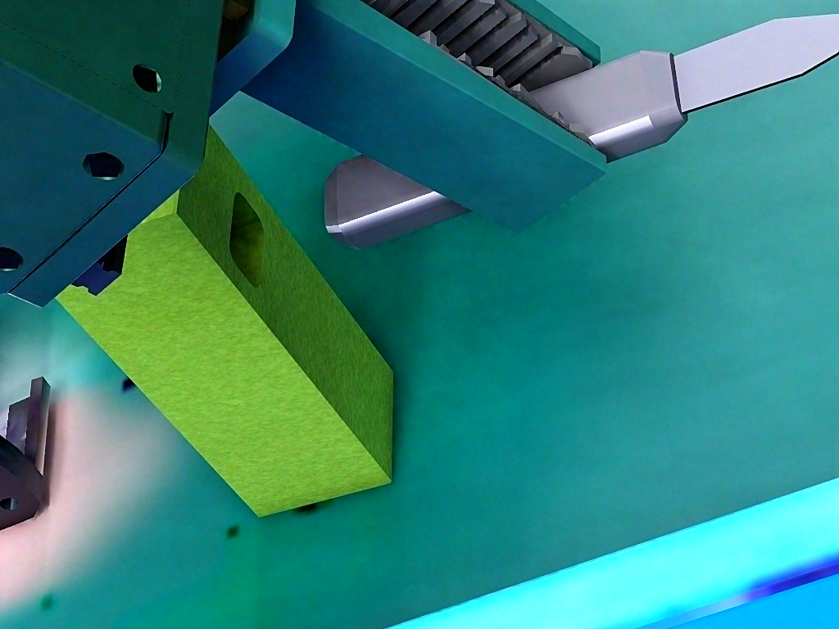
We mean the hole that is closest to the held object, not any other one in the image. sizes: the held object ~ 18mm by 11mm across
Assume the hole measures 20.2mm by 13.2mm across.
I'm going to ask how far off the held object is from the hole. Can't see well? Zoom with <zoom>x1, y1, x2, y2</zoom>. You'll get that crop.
<zoom>110, 80, 430, 400</zoom>
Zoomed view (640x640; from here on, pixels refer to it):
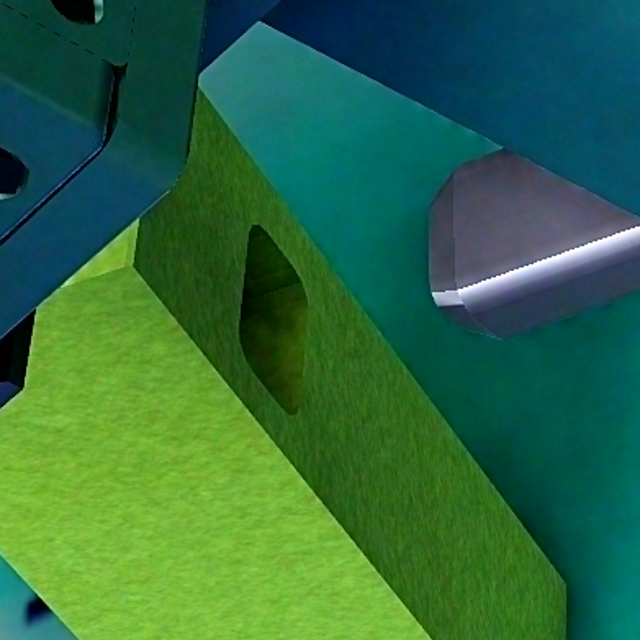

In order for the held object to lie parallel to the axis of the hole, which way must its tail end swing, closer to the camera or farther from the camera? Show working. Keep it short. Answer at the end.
Leading end at (449, 264)
10 mm back along its center line: (532, 233)
If it were straight, that would be at (537, 235)
The difference has a component of 3.2 px closer to the camera
At about 3.14 px/mm, that's 3.2 / 3.14 = 1.0 mm
Its tail end leans asin(1.0 / 10) = 6° that way, so its leading end points farther from the camera
Answer: Farther

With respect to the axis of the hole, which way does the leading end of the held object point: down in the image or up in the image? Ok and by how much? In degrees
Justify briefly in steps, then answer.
Leading end at (449, 264)
10 mm back along its center line: (532, 233)
If it were straight, that would be at (537, 235)
The difference has a component of 3.4 px up in the image
At about 9.89 px/mm, that's 3.4 / 9.89 = 0.3 mm
Its tail end leans asin(0.3 / 10) = 2° that way, so its leading end points down in the image
Answer: Down, 2°

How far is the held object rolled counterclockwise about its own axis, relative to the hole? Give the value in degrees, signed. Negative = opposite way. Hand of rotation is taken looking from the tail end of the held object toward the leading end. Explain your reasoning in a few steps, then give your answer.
Across its leading end, its midline runs from (448, 201) to (450, 327)
Matched to the hole, that would run from (455, 209) to (443, 320)
So it's rolled about 10° counterclockwise
Answer: 10

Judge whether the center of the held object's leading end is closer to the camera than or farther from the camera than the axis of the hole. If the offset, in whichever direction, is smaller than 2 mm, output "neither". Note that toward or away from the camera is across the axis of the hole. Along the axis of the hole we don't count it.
Closer

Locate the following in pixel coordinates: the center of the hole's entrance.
(274, 319)

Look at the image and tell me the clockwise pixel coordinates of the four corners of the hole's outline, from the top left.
(251, 210), (310, 289), (298, 428), (236, 351)

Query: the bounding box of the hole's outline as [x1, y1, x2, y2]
[236, 210, 310, 428]

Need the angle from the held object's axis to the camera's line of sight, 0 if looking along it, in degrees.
64°

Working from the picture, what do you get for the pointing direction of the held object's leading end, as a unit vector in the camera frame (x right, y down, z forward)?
[-0.87, 0.28, 0.41]

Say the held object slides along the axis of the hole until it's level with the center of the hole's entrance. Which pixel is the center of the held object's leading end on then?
(261, 324)
